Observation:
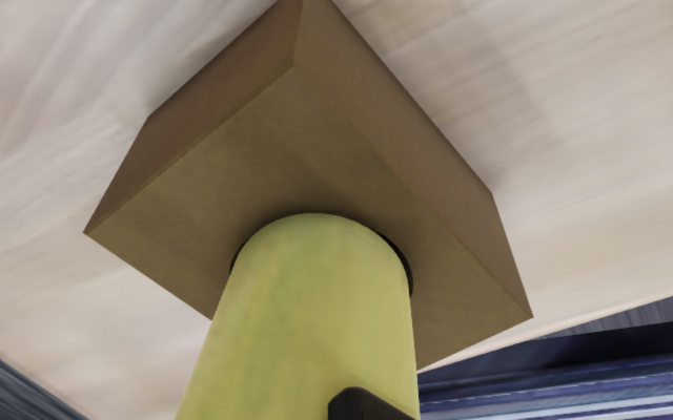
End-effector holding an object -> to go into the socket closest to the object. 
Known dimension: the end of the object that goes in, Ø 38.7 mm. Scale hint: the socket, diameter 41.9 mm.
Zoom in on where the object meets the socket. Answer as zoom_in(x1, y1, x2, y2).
zoom_in(200, 70, 550, 420)
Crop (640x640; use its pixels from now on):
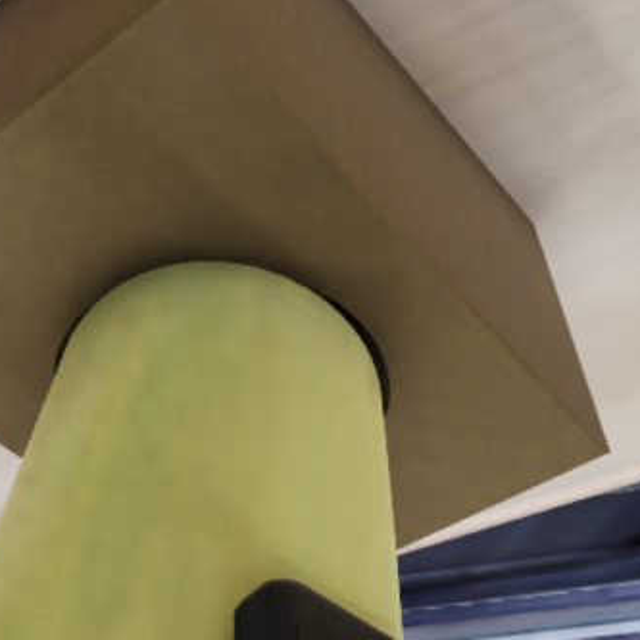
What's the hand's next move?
Tilt the object's back end 2 degrees right and 10 degrees away from the camera, pivoting on its leading end. Move the object 4 mm away from the camera. Then push it straight in.
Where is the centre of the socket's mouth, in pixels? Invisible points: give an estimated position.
(222, 395)
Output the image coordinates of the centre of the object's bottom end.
(220, 399)
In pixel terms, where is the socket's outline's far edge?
(216, 501)
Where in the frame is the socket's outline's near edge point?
(228, 264)
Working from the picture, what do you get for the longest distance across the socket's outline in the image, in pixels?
337
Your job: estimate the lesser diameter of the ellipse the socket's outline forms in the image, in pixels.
232
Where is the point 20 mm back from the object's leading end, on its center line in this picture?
(206, 517)
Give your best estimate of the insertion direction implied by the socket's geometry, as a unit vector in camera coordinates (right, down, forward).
[0.01, -0.62, 0.78]
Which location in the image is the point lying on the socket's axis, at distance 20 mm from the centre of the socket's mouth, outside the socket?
(215, 528)
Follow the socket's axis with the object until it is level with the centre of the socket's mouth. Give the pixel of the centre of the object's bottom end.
(222, 374)
